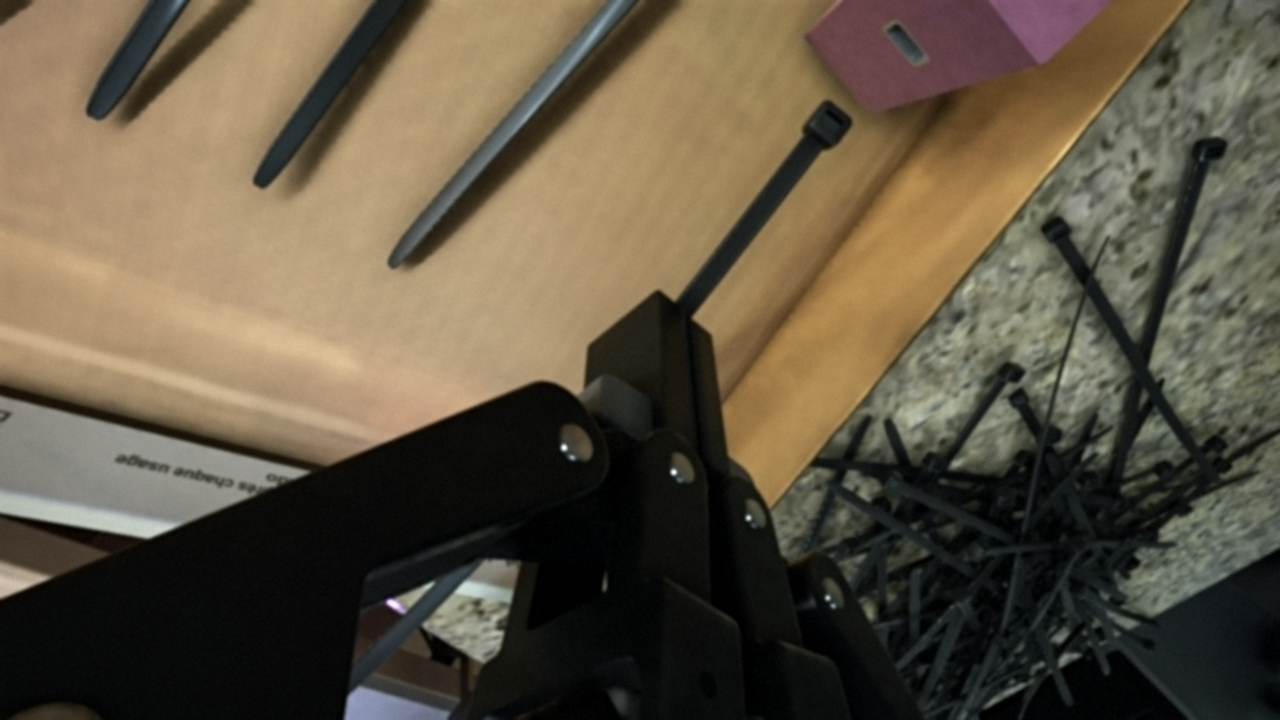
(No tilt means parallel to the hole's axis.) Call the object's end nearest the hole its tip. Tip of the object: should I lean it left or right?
Right.
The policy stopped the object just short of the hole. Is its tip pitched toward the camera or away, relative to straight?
Its tip is pitched away from the camera.
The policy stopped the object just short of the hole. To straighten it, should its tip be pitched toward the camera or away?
Its tip should be pitched toward the camera.
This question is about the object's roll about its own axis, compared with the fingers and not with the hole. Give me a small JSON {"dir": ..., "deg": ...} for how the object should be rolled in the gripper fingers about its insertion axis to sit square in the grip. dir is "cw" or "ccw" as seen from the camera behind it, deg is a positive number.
{"dir": "cw", "deg": 23}
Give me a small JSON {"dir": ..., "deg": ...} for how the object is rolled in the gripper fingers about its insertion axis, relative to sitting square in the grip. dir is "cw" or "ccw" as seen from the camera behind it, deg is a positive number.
{"dir": "ccw", "deg": 23}
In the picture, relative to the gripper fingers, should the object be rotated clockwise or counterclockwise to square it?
It should be rotated clockwise.
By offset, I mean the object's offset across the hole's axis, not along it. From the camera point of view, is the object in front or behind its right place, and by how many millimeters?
In front, 1.6 mm
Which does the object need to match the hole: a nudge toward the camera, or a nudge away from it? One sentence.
It needs a nudge away from the camera.
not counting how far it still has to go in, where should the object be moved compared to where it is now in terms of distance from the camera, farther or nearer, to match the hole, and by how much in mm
farther, 1.6 mm
